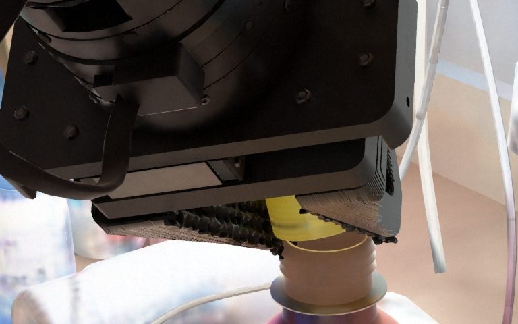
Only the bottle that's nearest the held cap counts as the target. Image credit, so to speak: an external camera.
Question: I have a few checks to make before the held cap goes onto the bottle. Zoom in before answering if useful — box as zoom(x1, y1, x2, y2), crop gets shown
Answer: zoom(250, 100, 440, 290)
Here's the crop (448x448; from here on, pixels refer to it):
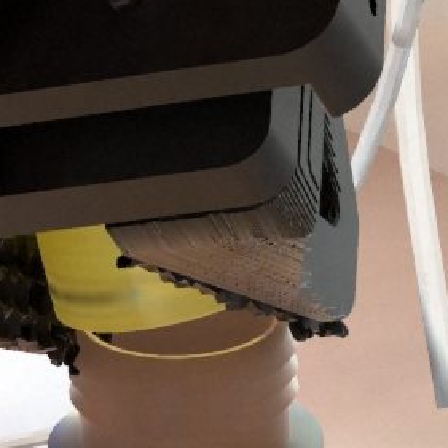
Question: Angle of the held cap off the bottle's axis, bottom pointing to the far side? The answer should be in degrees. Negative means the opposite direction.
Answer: -6
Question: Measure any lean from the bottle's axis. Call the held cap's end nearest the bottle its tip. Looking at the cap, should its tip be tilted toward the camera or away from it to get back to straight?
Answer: away
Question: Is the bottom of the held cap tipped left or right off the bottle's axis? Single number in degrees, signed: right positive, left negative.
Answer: +12
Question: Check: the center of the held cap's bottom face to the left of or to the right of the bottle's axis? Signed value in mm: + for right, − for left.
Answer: +0.4
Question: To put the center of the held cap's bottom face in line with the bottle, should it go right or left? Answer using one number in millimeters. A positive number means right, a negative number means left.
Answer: -0.4
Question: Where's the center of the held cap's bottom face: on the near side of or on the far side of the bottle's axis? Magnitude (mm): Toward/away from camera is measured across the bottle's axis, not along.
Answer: near side, 3.4 mm
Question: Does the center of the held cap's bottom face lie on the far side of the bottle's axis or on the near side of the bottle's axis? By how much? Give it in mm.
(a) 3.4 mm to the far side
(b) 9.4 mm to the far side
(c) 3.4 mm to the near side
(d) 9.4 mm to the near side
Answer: c
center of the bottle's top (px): [180, 317]
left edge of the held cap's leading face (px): [55, 314]
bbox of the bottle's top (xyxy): [76, 276, 285, 360]
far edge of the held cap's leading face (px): [184, 243]
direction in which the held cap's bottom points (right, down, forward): [0.26, 0.93, 0.25]
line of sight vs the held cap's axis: 73°
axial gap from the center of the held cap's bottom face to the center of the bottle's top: 5.9 mm
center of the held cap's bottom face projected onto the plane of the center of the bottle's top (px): [185, 329]
